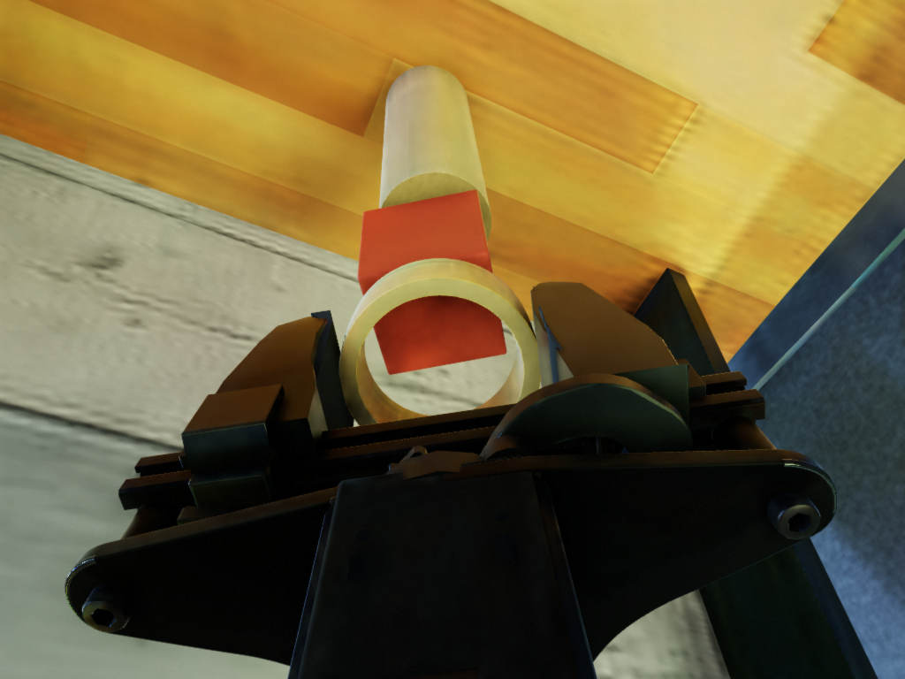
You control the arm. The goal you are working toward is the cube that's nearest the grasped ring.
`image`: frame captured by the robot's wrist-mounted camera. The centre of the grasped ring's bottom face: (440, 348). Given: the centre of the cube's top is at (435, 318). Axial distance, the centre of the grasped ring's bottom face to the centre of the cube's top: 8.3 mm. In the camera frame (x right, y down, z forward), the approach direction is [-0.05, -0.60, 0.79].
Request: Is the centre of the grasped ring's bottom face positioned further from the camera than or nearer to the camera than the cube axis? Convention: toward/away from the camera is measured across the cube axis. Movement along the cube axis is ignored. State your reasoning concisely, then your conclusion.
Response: Leading end at (440, 348), cube at (435, 318)
Gap along the axis ≈ 8.3 mm
Pushed straight on, it lands at (439, 325)
Its miss has a component of 8.0 px further from the camera
Scale that way ≈ 3.54 px/mm
Offset = 8.0 / 3.54 = 2.3 mm
So: Further
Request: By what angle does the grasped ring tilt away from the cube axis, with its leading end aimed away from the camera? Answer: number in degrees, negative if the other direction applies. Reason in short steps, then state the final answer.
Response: Leading end at (440, 348)
10 mm back along its center line: (440, 365)
If it were straight, that would be at (442, 377)
The difference has a component of 10.4 px nearer to the camera
At about 3.69 px/mm, that's 10.4 / 3.69 = 2.8 mm
Its tail end leans asin(2.8 / 10) = 16° that way, so its leading end points further from the camera
So: +16
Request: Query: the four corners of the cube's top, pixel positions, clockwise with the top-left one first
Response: (355, 276), (489, 250), (508, 356), (387, 377)
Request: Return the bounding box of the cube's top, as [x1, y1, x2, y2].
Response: [355, 250, 508, 377]
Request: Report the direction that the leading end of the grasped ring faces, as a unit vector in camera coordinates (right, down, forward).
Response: [-0.02, -0.36, 0.93]
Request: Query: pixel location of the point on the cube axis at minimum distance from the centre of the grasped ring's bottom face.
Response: (436, 340)
